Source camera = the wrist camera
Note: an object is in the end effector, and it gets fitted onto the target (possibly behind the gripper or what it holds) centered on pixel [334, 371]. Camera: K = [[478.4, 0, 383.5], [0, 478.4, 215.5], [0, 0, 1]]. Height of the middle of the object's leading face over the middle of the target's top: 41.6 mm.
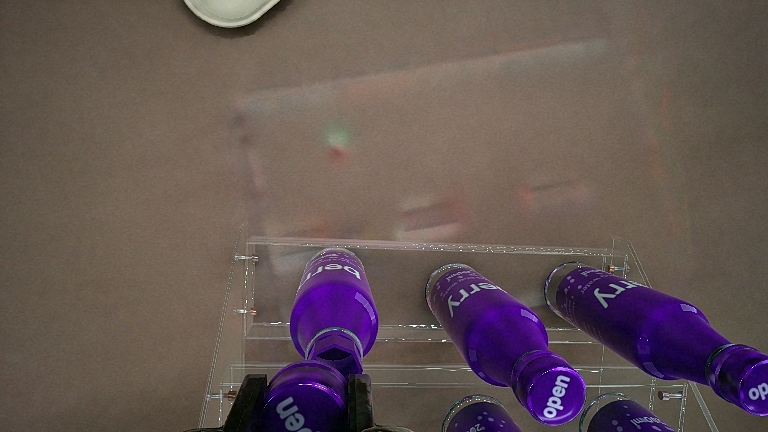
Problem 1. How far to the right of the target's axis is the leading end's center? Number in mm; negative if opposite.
-9
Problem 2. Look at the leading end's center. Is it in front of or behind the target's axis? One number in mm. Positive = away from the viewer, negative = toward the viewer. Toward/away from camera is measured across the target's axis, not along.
-7
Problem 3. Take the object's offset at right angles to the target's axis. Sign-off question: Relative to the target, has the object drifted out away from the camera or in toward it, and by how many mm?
In toward the camera, 7 mm
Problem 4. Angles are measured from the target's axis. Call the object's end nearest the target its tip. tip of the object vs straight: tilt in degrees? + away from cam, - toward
+4.9°
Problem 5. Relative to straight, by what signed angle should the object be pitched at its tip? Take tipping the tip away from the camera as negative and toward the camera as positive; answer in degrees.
+4.9°
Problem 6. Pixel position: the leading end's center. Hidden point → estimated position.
(308, 403)
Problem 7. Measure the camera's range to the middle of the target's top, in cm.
21.3 cm
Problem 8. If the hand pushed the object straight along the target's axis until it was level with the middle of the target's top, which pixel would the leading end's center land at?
(313, 355)
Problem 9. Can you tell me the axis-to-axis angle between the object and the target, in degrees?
5.4
